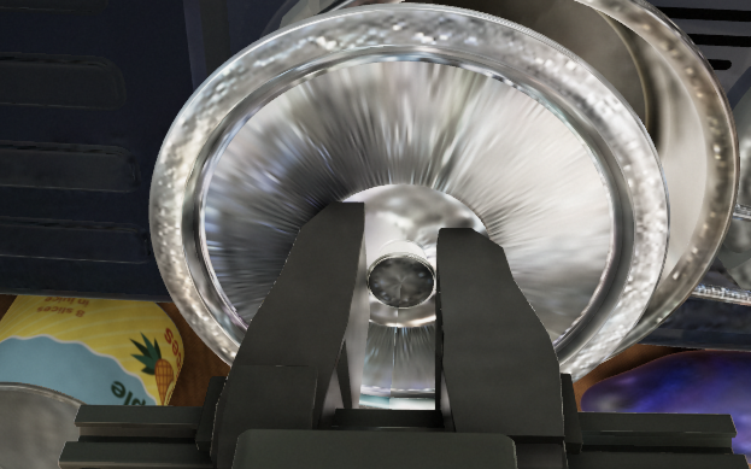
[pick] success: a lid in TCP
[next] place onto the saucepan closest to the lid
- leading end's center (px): (403, 249)
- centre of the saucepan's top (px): (472, 221)
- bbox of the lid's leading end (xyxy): [189, 43, 625, 396]
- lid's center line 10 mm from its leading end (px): (401, 281)
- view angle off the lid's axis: 37 degrees
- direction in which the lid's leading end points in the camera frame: [0.07, -0.59, 0.80]

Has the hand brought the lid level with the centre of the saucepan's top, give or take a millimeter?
yes
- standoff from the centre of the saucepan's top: 1 mm
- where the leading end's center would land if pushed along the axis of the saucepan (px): (403, 247)

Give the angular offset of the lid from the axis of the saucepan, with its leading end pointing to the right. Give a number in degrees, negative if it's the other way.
+1

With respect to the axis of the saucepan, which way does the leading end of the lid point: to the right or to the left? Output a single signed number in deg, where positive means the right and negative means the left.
+1

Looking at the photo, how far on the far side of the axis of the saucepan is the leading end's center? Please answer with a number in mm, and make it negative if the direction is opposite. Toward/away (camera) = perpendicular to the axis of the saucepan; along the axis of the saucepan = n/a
+6

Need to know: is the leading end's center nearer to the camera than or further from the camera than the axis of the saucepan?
further
